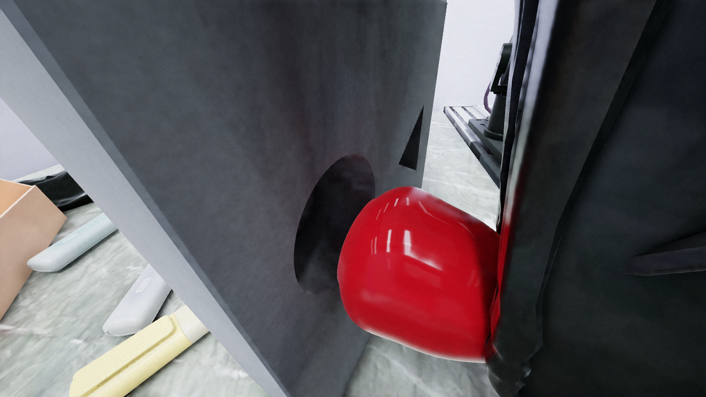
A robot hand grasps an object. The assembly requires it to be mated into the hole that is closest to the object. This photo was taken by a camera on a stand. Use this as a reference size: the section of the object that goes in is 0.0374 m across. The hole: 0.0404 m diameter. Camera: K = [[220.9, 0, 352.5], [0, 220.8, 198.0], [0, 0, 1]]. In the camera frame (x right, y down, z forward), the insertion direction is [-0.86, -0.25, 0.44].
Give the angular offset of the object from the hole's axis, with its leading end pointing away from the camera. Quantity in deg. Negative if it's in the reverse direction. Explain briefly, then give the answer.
Leading end at (357, 238)
30 mm back along its center line: (470, 290)
If it were straight, that would be at (474, 282)
The difference has a component of 1.3 px further from the camera
At about 0.56 px/mm, that's 1.3 / 0.56 = 2.3 mm
Its tail end leans asin(2.3 / 30) = 4° that way, so its leading end points nearer to the camera
Final answer: -4
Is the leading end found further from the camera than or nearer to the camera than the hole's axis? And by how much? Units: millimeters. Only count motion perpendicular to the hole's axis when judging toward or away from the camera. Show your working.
Leading end at (357, 238), hole at (344, 224)
Gap along the axis ≈ 4.5 mm
Pushed straight in, it lands at (343, 233)
Its miss has a component of 2.4 px further from the camera
Scale that way ≈ 1.52 px/mm
Offset = 2.4 / 1.52 = 1.6 mm
Final answer: further, 1.6 mm
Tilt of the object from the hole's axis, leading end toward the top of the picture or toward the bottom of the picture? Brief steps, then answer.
Leading end at (357, 238)
30 mm back along its center line: (470, 290)
If it were straight, that would be at (474, 282)
The difference has a component of 9.1 px toward the bottom of the picture
At about 4.5 px/mm, that's 9.1 / 4.5 = 2.0 mm
Its tail end leans asin(2.0 / 30) = 4° that way, so its leading end points toward the top of the picture
Final answer: up
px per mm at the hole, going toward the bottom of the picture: 3.5
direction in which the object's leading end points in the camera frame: [-0.86, -0.33, 0.38]
